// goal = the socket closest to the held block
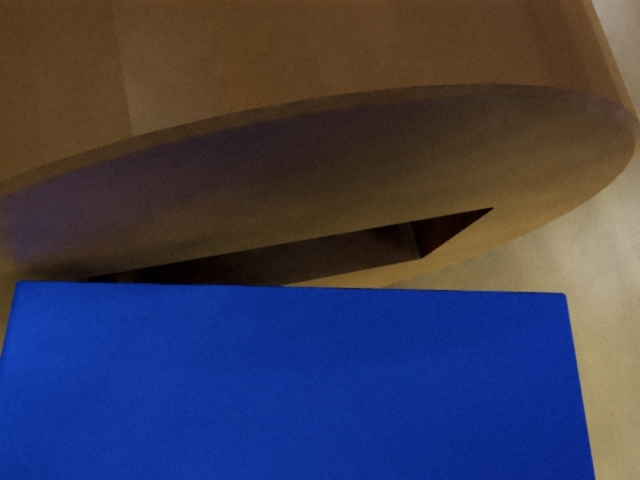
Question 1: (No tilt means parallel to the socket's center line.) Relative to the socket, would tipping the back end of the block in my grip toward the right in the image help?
Yes
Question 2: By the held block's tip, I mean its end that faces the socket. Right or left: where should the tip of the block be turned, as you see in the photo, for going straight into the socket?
left
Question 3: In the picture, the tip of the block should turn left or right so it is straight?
left
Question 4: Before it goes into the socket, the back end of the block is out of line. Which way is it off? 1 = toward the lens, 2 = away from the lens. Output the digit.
1
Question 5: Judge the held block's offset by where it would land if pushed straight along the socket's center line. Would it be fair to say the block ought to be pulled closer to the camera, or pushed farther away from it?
pushed
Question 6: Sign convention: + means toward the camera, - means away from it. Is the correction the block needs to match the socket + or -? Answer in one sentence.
The correction is -.
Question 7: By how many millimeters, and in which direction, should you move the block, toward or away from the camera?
13.7 mm away from the camera
